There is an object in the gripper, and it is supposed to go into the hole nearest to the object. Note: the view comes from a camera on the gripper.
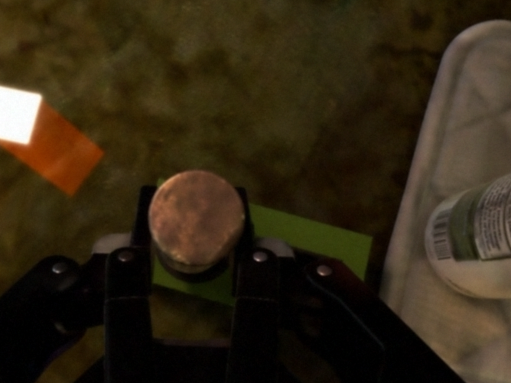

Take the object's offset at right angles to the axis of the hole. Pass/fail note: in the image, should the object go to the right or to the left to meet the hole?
To the right
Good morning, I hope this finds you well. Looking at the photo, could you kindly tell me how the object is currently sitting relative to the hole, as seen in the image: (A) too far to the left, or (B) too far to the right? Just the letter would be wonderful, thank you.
A
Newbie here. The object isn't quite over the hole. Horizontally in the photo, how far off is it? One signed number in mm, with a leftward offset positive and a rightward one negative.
+2.0 mm
